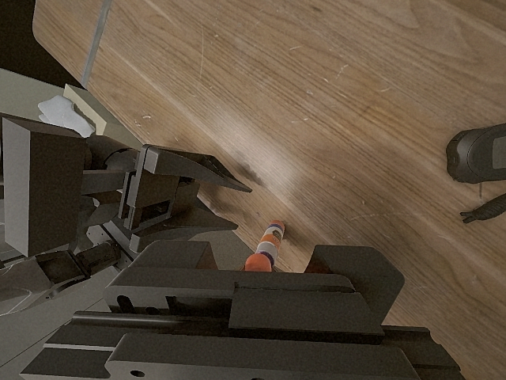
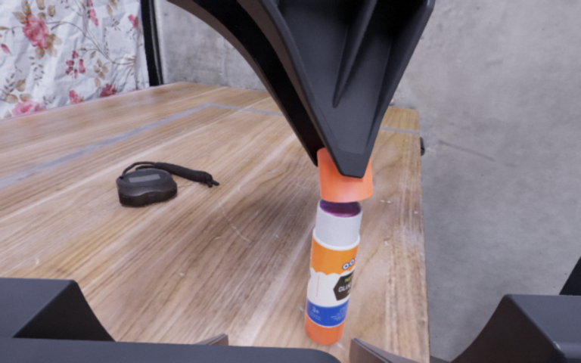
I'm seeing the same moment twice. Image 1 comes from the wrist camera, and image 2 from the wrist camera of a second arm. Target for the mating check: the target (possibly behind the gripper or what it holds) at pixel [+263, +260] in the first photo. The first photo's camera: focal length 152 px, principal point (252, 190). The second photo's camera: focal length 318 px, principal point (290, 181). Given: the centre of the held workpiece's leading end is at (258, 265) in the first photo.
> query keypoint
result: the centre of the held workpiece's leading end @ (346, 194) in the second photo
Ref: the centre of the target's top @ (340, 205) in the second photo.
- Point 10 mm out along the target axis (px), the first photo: (261, 266)
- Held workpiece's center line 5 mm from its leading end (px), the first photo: (258, 268)
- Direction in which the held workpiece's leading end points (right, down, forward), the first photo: [0.03, -0.09, 1.00]
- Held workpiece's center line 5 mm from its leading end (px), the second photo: (345, 185)
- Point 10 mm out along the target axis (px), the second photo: (342, 189)
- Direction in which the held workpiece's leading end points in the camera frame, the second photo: [0.11, 0.97, 0.23]
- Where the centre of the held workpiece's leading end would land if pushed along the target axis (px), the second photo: (344, 209)
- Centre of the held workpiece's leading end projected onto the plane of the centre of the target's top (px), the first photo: (260, 260)
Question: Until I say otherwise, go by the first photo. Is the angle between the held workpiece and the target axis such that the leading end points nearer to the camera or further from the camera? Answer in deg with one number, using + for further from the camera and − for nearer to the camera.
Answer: 9
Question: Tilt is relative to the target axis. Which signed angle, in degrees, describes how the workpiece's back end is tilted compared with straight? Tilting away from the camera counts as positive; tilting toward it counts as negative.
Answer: -9°
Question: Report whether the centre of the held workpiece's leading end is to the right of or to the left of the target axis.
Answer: Left
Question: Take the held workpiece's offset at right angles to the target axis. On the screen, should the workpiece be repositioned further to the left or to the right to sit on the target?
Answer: It should be repositioned further to the right.
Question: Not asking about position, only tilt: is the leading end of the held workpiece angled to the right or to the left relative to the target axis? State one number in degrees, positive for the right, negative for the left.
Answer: -13
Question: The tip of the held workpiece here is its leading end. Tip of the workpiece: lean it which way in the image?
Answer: Right
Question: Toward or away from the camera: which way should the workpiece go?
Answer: Toward the camera
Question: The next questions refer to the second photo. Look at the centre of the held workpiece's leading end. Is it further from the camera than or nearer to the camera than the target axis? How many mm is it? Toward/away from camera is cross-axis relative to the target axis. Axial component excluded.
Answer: 3 mm nearer
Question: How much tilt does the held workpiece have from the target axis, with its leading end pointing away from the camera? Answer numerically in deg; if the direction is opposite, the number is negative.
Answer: -11
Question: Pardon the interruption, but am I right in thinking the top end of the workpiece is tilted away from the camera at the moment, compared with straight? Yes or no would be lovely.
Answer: Yes
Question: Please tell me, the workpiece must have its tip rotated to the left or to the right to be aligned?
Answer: To the left.
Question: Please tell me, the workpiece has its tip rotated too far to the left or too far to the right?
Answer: Too far to the right.
